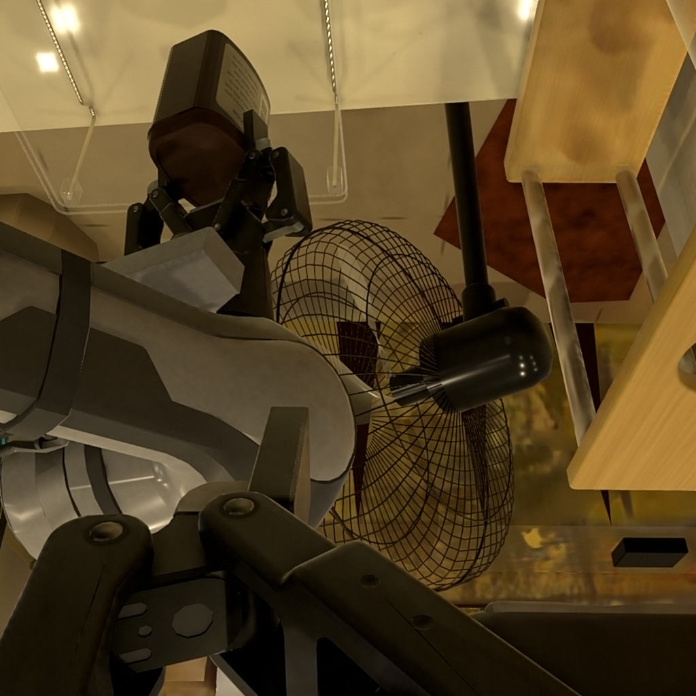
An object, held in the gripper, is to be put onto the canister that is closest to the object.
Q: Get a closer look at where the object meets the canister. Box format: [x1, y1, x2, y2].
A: [80, 0, 340, 260]
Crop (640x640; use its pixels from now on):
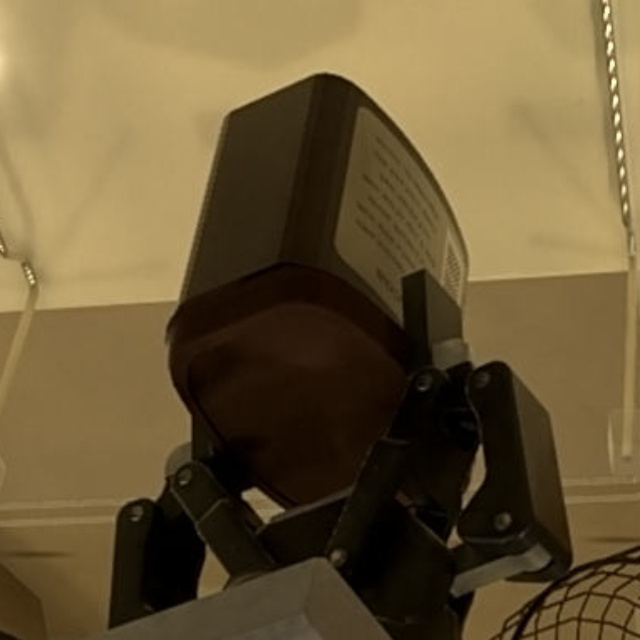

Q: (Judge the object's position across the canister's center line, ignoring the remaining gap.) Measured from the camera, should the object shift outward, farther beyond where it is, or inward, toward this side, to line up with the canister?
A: Outward

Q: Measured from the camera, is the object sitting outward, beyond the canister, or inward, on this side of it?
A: Inward
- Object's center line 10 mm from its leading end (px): [326, 423]

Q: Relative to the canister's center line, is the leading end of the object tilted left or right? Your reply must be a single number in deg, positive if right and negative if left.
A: -5
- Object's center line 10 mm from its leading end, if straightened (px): [323, 421]
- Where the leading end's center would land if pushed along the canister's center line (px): [336, 346]
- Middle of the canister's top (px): [315, 391]

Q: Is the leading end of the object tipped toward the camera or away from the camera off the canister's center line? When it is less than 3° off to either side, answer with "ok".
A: Toward

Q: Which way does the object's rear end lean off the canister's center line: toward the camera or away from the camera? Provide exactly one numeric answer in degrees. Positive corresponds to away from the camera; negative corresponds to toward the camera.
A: 4
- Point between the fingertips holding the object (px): [322, 314]
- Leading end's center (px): [327, 398]
